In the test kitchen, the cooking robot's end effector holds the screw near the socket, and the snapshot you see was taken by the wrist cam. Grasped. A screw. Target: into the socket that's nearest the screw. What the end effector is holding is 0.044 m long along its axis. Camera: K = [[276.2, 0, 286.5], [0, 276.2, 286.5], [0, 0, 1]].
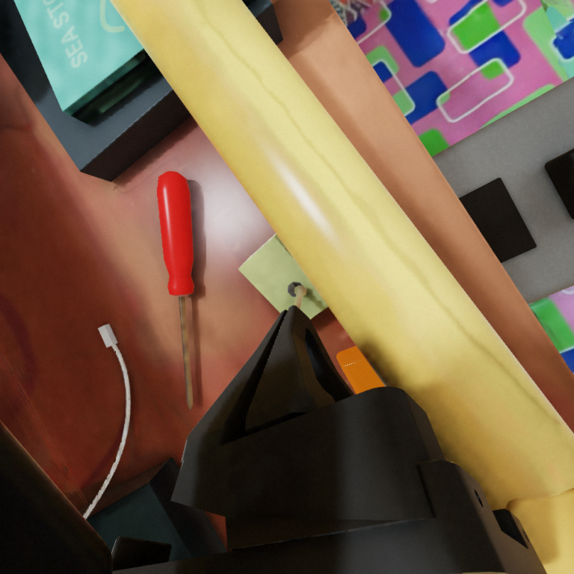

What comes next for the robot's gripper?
Swing the screw's back end 5° towards the camera, pivoting on its leading end. Shift the screw 2.9 mm left and 2.0 mm away from the camera. Then guide it straight in.
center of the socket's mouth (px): (295, 289)
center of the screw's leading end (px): (300, 290)
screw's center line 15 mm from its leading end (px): (297, 302)
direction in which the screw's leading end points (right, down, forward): [0.15, -0.46, 0.87]
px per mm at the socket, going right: 1.6
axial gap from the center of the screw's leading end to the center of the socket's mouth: 3.4 mm
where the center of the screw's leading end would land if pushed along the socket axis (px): (301, 287)
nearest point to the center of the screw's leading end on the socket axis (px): (295, 291)
